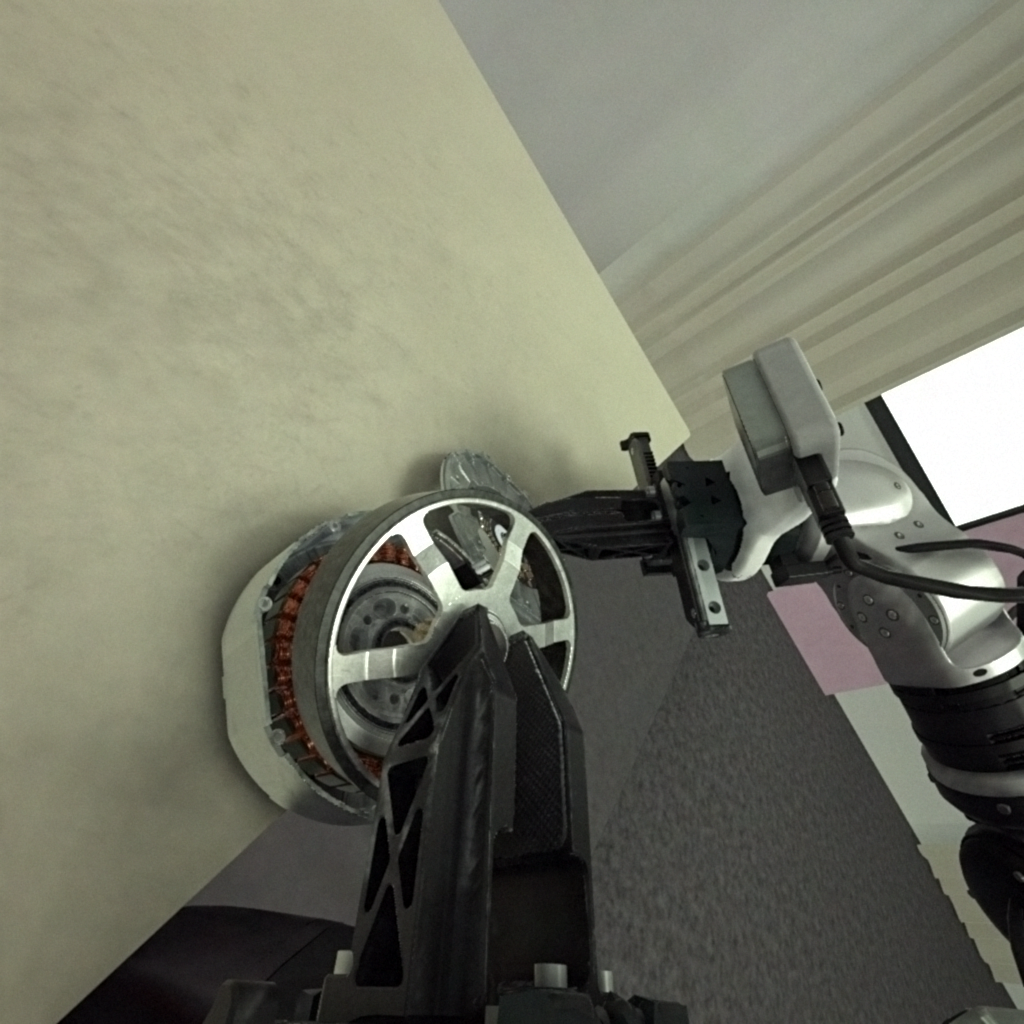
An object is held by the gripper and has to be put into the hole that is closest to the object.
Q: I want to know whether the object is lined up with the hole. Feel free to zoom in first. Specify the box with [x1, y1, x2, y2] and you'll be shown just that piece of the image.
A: [340, 590, 440, 690]
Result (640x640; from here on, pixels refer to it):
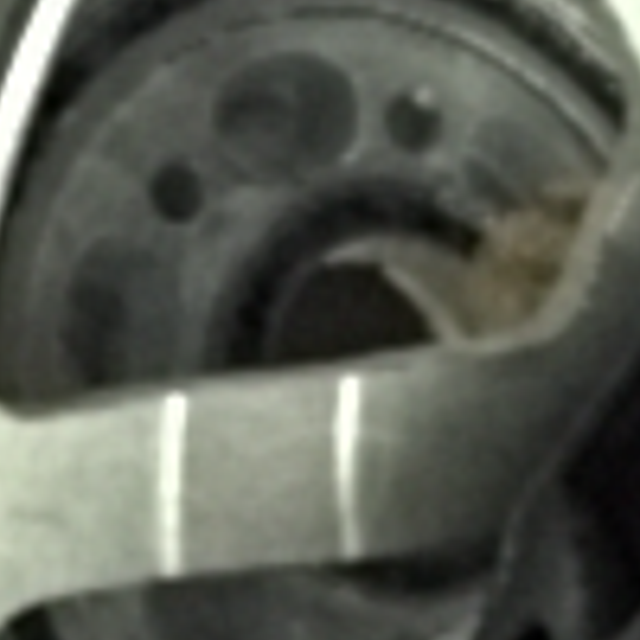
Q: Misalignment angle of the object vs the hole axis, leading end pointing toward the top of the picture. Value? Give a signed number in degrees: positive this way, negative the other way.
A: 19
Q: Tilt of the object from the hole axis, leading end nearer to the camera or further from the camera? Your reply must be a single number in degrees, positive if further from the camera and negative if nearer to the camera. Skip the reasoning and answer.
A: 12
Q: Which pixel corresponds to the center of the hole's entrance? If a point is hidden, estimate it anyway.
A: (405, 388)
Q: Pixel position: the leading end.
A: (521, 278)
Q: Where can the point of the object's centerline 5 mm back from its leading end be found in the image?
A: (577, 292)
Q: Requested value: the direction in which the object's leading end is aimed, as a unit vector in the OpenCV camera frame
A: [-0.65, 0.04, 0.76]
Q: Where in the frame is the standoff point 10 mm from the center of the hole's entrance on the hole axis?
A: (525, 338)
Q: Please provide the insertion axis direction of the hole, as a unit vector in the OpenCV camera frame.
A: [-0.70, 0.39, 0.60]
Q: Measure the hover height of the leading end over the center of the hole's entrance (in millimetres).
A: 11.0
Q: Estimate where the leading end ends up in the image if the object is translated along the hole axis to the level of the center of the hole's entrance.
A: (390, 335)
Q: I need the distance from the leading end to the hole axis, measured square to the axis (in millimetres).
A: 2.7
